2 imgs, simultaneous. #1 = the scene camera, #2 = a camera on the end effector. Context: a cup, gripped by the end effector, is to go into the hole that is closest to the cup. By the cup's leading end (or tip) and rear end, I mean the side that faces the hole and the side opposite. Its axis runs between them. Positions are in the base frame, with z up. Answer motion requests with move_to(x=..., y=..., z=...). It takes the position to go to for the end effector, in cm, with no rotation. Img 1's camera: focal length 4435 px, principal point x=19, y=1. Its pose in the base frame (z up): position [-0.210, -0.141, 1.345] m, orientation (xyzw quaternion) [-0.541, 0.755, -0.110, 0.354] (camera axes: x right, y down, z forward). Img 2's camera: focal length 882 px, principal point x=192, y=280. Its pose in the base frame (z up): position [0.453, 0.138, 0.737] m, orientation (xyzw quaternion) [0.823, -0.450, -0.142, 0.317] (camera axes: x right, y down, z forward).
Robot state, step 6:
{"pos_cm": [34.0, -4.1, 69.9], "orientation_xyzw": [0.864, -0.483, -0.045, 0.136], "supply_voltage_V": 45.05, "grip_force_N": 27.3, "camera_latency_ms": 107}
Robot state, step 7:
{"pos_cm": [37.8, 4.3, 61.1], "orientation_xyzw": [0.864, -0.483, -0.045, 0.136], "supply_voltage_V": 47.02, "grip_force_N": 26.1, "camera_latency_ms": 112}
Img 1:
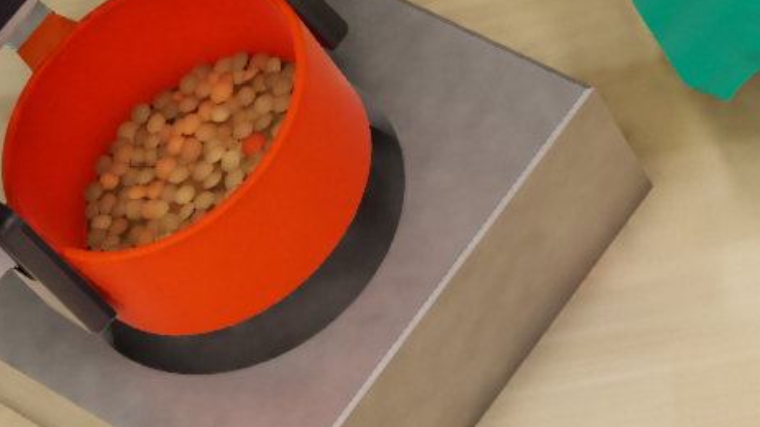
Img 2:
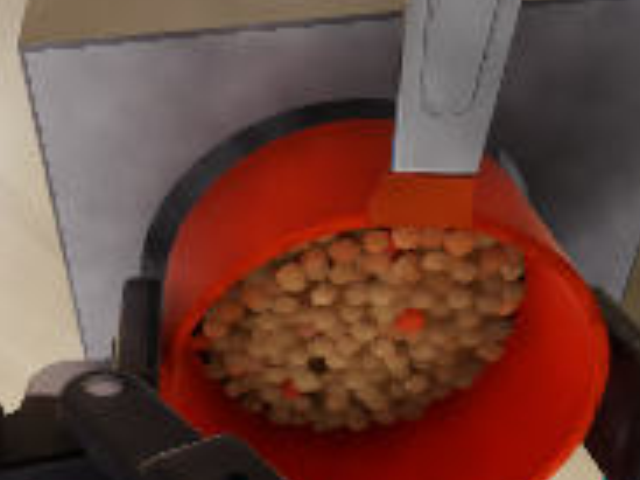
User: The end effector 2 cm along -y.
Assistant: move_to(x=37.8, y=2.3, z=61.1)

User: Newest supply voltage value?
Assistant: 47.02 V

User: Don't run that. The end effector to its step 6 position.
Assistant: move_to(x=34.0, y=-4.1, z=69.9)
